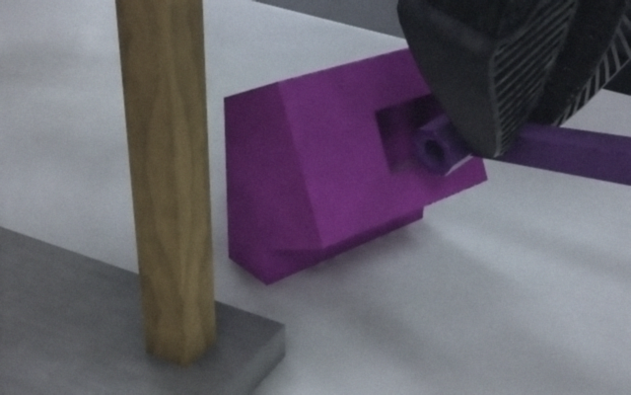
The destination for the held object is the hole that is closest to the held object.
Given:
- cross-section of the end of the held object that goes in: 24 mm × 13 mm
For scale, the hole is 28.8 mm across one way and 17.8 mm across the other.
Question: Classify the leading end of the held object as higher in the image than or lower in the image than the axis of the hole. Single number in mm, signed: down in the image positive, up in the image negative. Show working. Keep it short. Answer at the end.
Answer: Leading end at [442, 130], hole at [419, 130]
Gap along the axis ≈ 8.5 mm
Pushed straight in, it lands at [421, 134]
Its miss has a component of 3.7 px down in the image
Scale that way ≈ 3.6 px/mm
Offset = 3.7 / 3.6 = 1.0 mm
So: +1.0
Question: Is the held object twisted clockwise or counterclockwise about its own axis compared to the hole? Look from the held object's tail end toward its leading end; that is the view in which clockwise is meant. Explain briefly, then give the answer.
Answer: Across its leading end, its midline runs from [439, 116] to [445, 144]
Matched to the hole, that would run from [442, 115] to [443, 145]
So it's rolled about 11° counterclockwise
So: Counterclockwise
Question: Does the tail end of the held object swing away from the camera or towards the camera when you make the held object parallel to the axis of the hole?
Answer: Towards
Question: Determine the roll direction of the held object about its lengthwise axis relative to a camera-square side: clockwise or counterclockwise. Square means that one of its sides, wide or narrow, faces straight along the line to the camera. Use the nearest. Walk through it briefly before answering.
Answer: Across its leading end, its midline runs from [439, 116] to [445, 144]
Square to the camera, that would run from [445, 115] to [440, 145]
So it's rolled about 32° counterclockwise
So: Counterclockwise
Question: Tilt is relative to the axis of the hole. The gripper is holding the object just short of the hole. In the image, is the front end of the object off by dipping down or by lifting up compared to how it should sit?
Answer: up
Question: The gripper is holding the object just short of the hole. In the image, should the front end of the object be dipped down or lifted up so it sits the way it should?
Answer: down
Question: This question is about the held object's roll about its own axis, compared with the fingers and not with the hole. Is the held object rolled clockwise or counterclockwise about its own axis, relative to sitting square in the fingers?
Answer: Counterclockwise
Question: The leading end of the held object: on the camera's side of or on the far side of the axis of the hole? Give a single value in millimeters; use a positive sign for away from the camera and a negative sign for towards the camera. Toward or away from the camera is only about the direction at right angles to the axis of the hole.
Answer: +0.5
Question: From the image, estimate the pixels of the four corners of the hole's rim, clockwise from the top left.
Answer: [373, 111], [446, 88], [461, 148], [390, 175]
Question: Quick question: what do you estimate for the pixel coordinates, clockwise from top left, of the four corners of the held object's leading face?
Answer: [409, 135], [468, 98], [474, 125], [416, 163]
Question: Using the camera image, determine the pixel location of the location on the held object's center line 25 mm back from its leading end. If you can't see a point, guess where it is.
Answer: [517, 142]
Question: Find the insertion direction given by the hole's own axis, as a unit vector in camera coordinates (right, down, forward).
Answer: [-0.59, 0.06, 0.81]
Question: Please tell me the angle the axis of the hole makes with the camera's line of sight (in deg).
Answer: 44
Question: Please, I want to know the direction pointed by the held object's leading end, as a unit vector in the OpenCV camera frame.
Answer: [-0.63, -0.18, 0.75]
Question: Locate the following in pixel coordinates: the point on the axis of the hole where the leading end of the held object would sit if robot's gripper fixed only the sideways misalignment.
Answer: [440, 126]
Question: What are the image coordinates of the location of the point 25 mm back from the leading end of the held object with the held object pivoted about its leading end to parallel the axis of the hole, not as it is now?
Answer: [514, 118]
